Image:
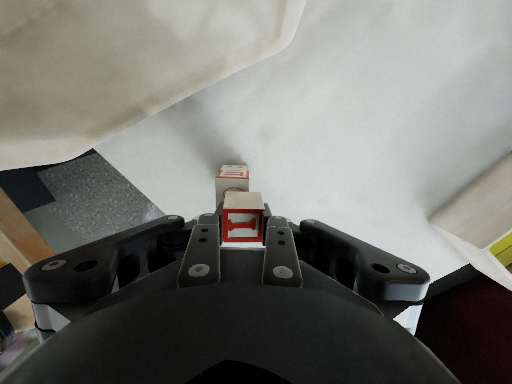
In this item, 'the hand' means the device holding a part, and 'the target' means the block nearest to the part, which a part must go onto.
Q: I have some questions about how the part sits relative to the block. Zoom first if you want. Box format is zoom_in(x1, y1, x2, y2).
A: zoom_in(180, 160, 290, 270)
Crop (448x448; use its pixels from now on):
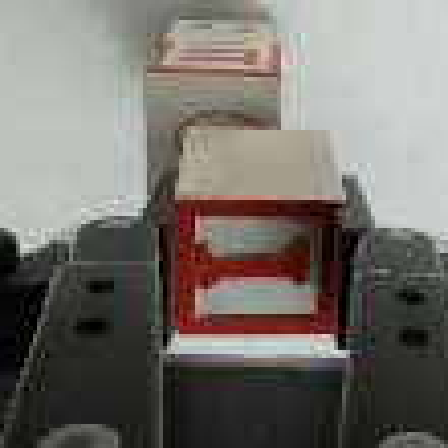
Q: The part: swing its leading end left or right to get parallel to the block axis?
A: right
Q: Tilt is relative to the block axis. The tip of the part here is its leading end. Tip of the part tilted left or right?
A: Left
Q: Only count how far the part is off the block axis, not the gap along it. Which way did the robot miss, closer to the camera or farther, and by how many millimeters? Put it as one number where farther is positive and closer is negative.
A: +8.1 mm
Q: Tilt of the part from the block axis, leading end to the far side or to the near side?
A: near side
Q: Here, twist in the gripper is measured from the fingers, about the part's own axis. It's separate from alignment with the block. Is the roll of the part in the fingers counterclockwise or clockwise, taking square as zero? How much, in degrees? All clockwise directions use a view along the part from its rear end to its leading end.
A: 0 degrees
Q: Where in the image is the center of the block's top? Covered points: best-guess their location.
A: [212, 137]
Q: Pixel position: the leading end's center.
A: [256, 189]
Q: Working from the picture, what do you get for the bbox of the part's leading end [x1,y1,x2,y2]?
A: [186, 125, 329, 248]
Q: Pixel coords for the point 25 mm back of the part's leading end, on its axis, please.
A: [258, 255]
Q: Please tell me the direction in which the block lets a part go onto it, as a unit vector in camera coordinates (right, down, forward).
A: [-0.03, -0.33, 0.94]
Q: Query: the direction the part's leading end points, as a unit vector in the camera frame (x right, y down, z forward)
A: [-0.08, -0.42, 0.90]
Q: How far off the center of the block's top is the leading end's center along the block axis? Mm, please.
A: Hard to tell at this size: probably 3 to 20 mm. A closer look would help.
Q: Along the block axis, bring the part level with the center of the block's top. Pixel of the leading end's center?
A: [257, 180]
